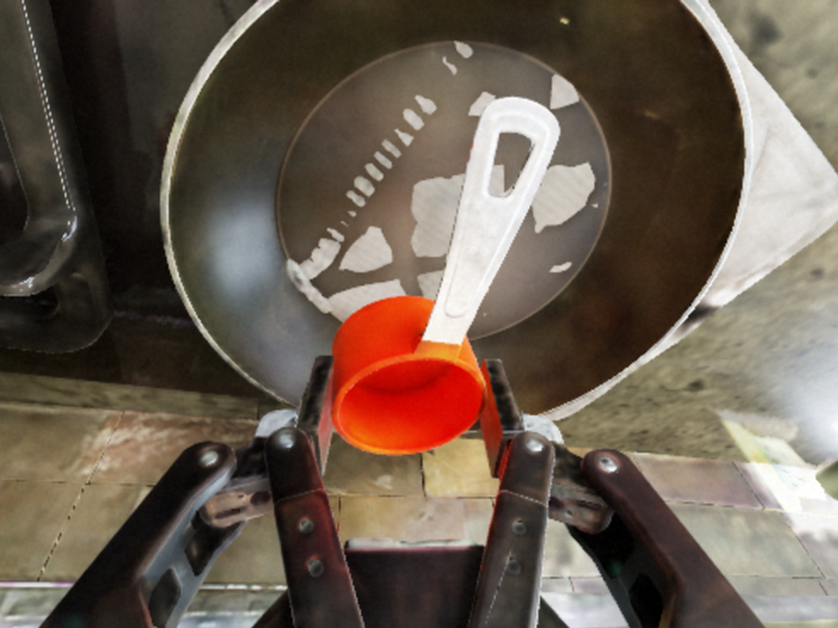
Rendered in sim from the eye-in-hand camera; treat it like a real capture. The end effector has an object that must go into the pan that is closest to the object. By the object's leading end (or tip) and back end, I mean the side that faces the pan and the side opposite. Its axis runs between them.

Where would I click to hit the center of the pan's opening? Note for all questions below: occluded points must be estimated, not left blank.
(457, 283)

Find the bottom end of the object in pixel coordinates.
(398, 345)

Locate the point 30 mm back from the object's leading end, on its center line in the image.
(410, 405)

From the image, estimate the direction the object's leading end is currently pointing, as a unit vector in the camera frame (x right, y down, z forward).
[-0.16, -0.66, 0.74]

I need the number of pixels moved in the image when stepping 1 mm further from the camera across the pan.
2.1

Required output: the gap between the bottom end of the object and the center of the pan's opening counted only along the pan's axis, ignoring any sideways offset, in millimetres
7.3 mm

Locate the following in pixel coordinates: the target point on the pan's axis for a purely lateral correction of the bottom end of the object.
(460, 295)

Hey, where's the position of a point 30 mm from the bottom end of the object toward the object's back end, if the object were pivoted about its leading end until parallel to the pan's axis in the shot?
(402, 407)

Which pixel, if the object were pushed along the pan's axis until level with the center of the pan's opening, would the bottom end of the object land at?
(397, 332)

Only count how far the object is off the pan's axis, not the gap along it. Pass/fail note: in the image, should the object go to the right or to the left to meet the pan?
To the right

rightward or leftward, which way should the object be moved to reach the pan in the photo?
rightward

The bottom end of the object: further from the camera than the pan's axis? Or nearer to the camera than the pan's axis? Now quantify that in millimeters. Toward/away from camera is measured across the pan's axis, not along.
Further, 20.6 mm

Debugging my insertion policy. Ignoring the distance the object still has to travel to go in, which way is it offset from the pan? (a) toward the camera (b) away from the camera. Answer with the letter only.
b

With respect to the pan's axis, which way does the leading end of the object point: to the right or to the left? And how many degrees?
Left, 5°

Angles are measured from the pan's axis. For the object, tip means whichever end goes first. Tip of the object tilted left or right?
Left
